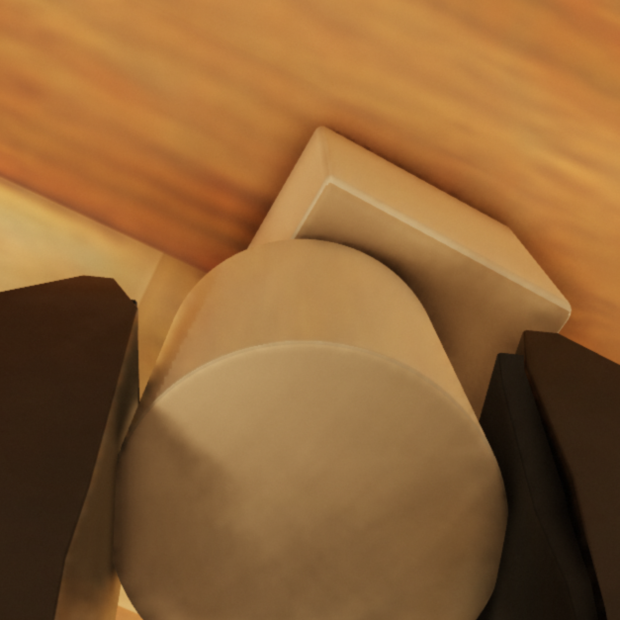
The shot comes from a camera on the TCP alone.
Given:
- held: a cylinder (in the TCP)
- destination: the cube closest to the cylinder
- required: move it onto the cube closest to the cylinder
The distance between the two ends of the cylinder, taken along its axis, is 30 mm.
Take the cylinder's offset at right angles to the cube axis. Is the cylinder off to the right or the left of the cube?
It's off to the left.

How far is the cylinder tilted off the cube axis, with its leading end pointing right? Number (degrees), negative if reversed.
-1

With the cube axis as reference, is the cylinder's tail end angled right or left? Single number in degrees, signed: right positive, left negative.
1

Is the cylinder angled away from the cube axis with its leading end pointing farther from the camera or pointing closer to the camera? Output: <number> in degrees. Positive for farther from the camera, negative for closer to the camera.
5

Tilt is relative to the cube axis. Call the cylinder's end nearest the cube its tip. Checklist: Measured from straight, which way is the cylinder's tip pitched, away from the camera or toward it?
The tip is pitched 5° away from the camera.
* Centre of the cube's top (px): [380, 357]
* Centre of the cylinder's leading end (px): [300, 371]
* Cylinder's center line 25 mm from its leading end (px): [303, 496]
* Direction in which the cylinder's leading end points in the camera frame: [0.06, -0.24, 0.97]
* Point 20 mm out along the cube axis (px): [403, 462]
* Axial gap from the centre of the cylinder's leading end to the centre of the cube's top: 2.3 mm
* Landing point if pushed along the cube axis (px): [300, 361]
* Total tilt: 5°
